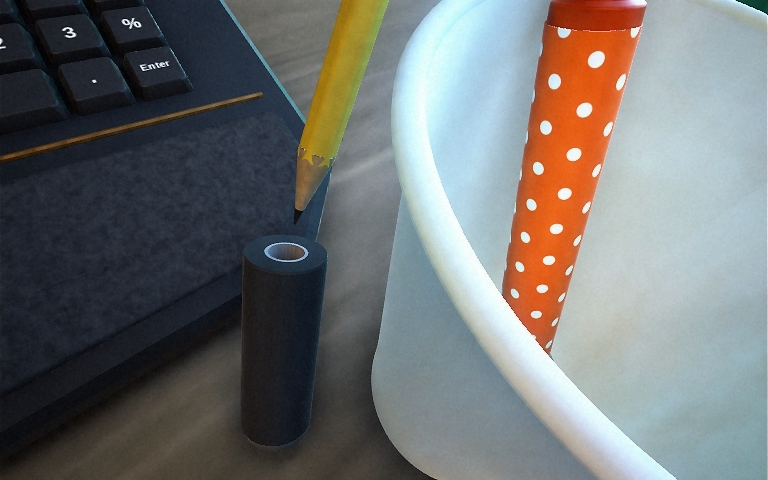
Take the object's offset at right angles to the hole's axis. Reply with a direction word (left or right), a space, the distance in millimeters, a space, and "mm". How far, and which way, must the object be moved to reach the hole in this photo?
left 1.3 mm
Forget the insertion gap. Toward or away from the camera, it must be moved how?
Away from the camera
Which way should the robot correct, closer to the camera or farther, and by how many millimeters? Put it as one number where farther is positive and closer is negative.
+2.2 mm
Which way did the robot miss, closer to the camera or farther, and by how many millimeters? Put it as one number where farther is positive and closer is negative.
-2.2 mm
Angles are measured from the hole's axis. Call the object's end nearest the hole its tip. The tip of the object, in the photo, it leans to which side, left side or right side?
left
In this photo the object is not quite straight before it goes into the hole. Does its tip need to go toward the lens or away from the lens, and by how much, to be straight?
Toward the lens, 6°
